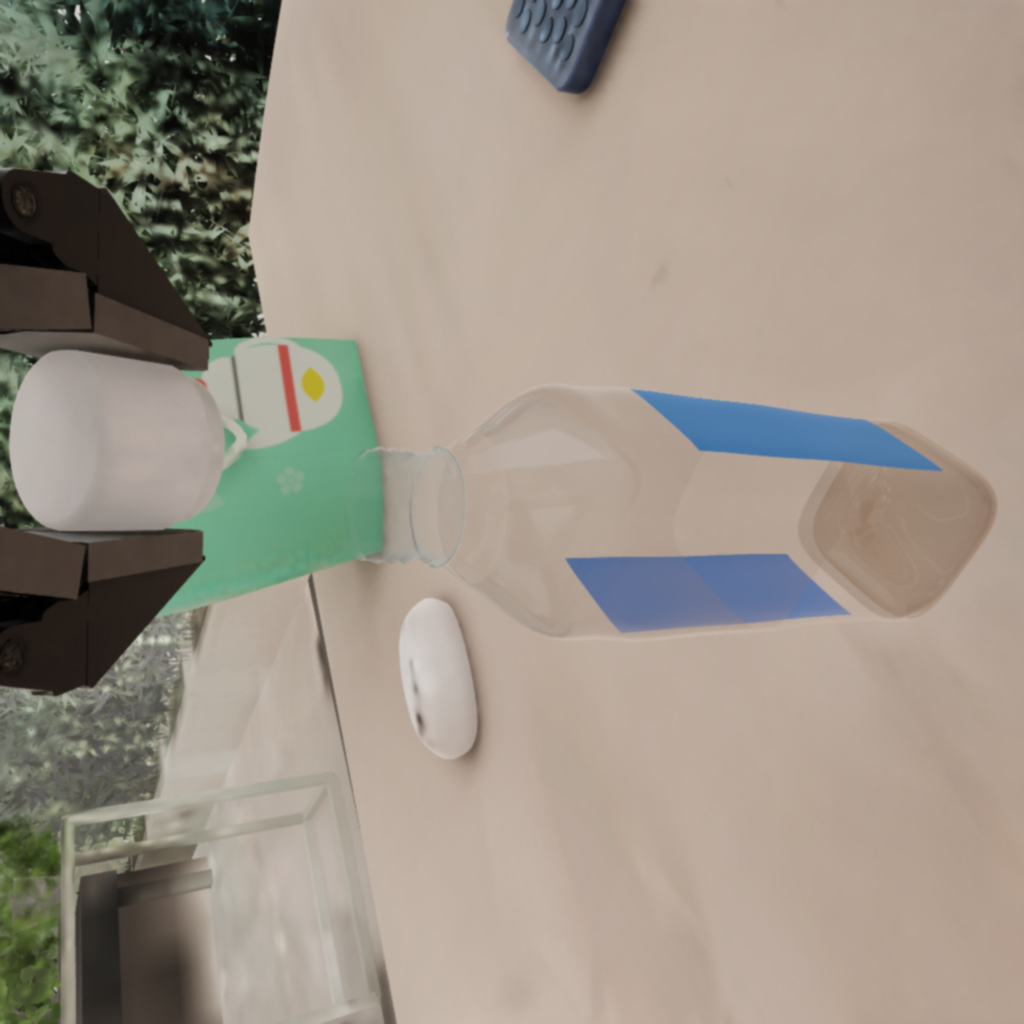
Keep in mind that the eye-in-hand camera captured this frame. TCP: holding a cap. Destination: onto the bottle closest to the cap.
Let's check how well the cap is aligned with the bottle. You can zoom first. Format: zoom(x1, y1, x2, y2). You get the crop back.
zoom(0, 80, 600, 680)
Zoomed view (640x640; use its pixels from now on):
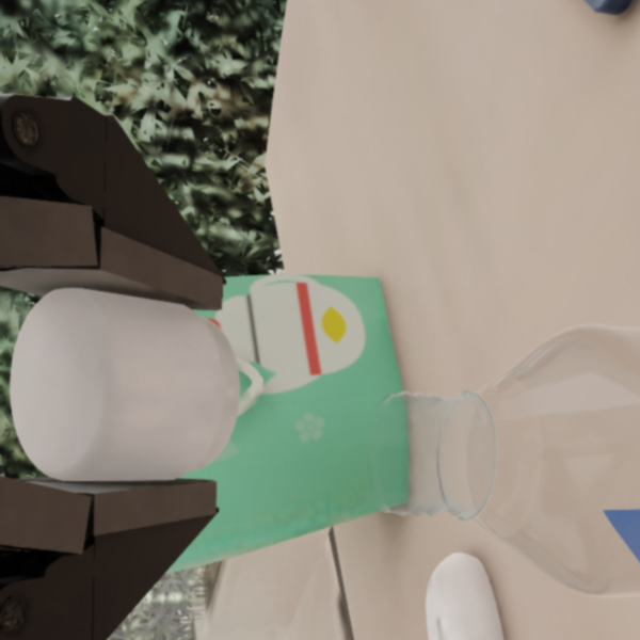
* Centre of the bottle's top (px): (396, 453)
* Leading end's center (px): (190, 393)
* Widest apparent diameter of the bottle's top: 124 px
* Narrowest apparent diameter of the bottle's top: 45 px
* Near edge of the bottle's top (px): (420, 456)
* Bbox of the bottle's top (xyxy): [375, 391, 420, 515]
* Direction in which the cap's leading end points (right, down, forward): [0.54, 0.00, 0.84]
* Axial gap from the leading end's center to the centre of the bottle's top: 41.5 mm
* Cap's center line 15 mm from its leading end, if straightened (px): (99, 388)
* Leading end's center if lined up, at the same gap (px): (187, 448)
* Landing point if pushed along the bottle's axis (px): (401, 405)
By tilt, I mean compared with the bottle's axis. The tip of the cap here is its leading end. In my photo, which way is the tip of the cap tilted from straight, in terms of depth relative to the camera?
Away from the camera
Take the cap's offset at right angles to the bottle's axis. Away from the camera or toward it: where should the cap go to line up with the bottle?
Away from it
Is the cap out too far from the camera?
No
